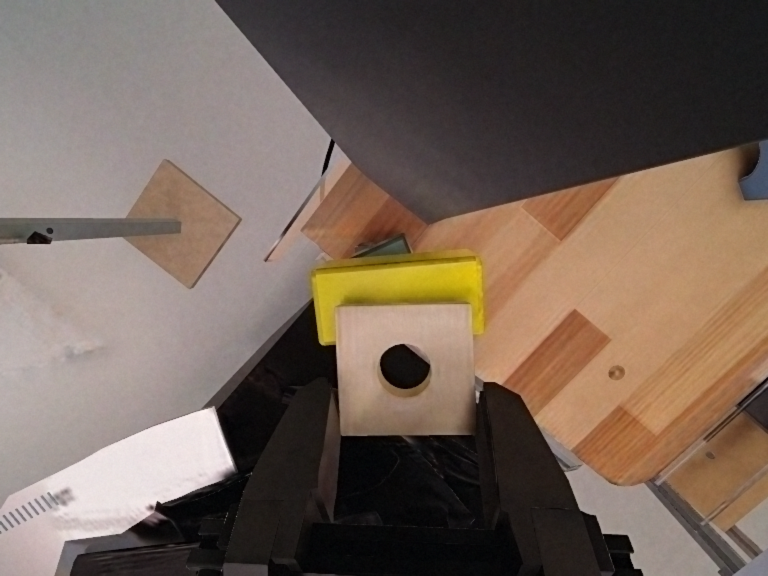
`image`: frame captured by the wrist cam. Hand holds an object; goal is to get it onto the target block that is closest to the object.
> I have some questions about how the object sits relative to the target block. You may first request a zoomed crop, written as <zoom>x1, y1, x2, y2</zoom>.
<zoom>250, 150, 610, 510</zoom>
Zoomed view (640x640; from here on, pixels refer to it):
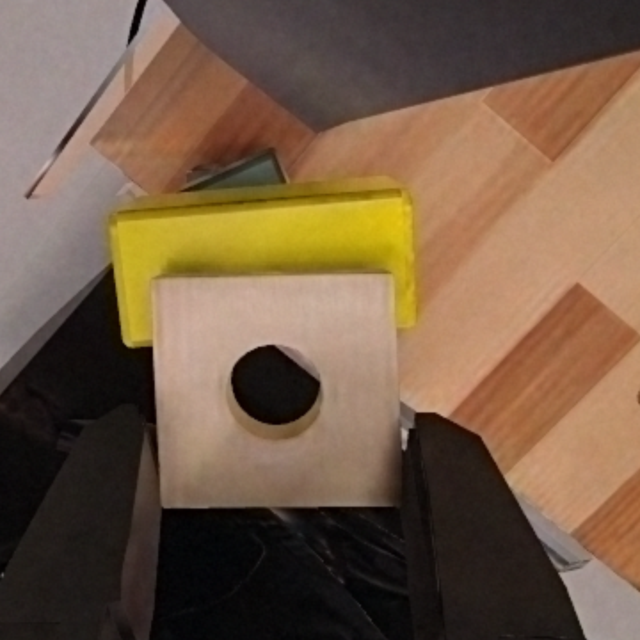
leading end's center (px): x=277, y=378
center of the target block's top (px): x=262, y=271
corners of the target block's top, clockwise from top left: x=105, y=213, x=412, y=187, x=419, y=329, x=122, y=350
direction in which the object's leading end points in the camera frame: [0.08, -0.03, 1.00]

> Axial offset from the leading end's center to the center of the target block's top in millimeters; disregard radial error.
Can't tell exactly from nearly end-on: probably 3 to 18 mm. A look from the side would settle it.
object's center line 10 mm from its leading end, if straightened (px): x=276, y=399
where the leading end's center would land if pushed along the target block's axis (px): x=277, y=367
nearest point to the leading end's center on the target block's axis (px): x=261, y=278

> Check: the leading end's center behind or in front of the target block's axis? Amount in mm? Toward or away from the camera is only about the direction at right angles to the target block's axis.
behind, 20 mm

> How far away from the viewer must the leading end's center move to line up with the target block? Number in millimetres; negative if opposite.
-20

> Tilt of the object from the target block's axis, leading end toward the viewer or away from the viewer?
away

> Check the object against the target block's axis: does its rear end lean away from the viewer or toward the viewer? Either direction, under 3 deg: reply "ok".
toward

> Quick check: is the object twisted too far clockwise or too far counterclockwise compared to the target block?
clockwise

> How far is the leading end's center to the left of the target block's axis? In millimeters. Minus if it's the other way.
-4

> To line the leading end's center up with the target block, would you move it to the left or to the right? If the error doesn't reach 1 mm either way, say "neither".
left

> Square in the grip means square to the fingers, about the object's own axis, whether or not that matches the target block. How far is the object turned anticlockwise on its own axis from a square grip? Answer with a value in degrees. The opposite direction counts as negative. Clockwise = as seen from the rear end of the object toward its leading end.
1
